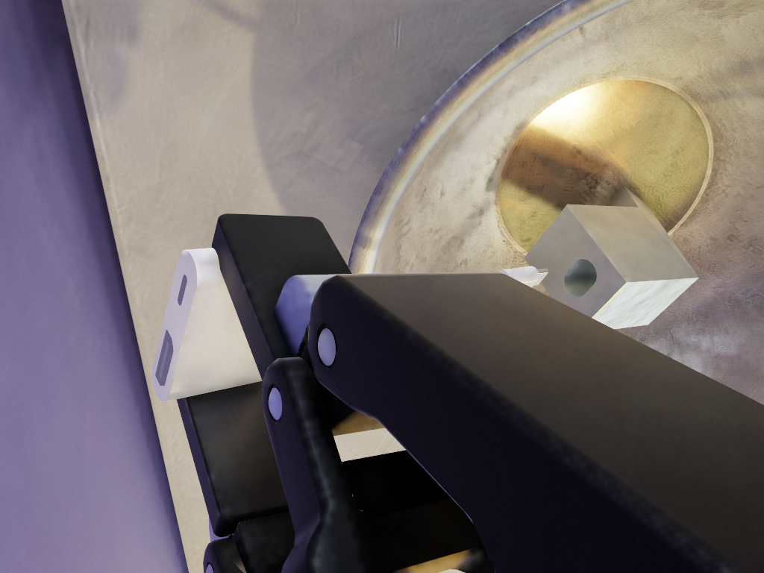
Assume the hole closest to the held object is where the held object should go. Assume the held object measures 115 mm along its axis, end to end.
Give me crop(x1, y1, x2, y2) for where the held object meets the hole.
crop(490, 180, 650, 340)
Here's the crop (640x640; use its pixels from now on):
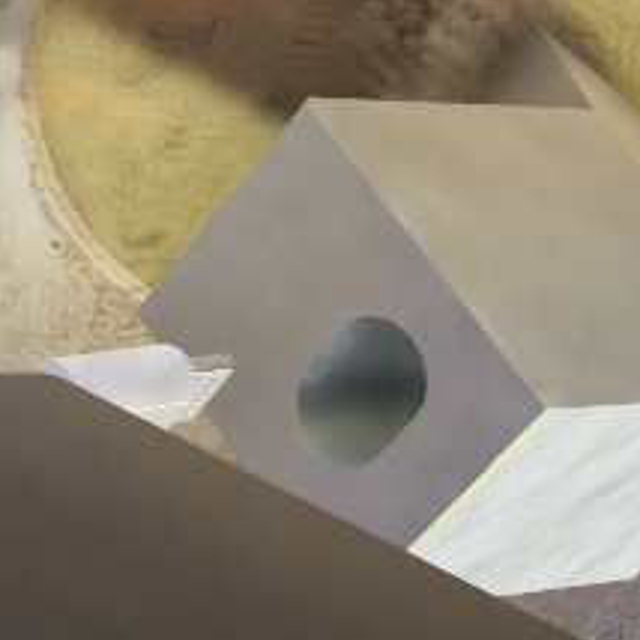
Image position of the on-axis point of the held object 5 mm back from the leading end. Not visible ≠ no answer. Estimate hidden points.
(169, 393)
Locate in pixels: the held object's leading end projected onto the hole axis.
(177, 402)
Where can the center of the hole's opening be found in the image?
(360, 391)
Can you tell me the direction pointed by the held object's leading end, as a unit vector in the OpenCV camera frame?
[0.77, -0.10, 0.63]
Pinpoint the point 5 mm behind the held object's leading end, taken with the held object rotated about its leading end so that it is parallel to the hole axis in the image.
(166, 389)
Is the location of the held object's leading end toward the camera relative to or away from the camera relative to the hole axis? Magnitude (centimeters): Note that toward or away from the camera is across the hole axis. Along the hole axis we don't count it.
Toward, 0.34 cm
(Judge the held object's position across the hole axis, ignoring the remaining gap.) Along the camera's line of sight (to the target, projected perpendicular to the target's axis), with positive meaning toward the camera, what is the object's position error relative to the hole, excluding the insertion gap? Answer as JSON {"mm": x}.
{"mm": 3.4}
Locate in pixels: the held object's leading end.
(212, 386)
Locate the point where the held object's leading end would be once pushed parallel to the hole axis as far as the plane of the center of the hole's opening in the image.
(395, 377)
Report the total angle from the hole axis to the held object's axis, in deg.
5 degrees
